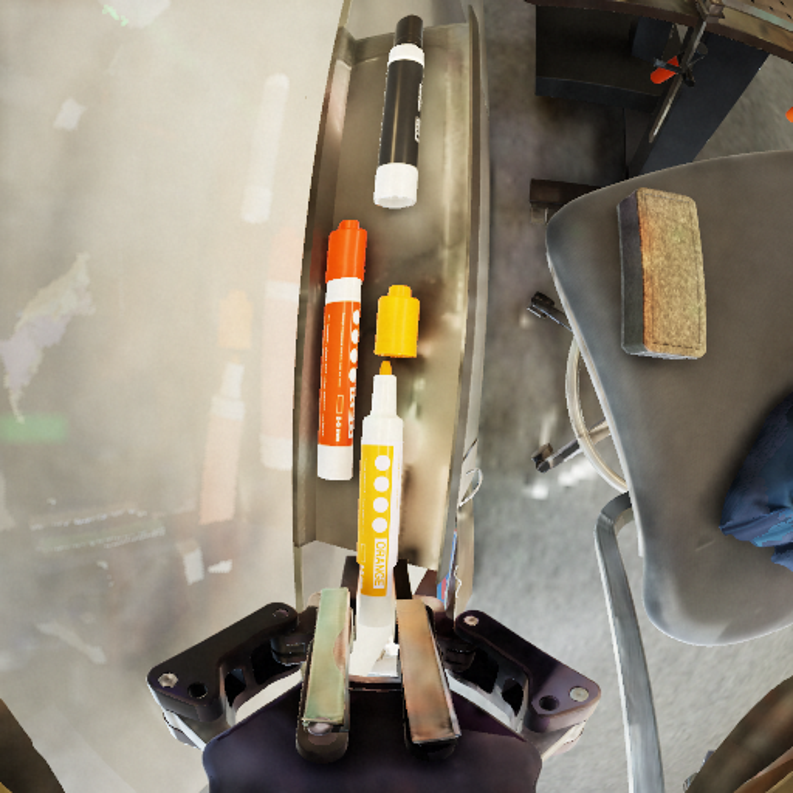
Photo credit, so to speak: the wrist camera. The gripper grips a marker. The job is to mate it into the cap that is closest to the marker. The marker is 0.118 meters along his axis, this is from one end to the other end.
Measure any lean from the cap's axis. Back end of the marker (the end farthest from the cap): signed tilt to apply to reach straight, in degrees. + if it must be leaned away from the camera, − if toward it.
9°

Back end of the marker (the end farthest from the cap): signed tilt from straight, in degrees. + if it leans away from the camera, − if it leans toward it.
-9°

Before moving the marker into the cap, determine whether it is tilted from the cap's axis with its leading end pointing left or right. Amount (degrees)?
Left, 2°

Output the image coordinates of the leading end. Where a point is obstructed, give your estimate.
(386, 361)

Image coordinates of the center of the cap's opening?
(395, 355)

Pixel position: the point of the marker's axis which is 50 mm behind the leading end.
(381, 479)

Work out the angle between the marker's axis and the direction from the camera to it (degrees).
78°

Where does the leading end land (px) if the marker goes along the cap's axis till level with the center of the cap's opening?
(386, 354)
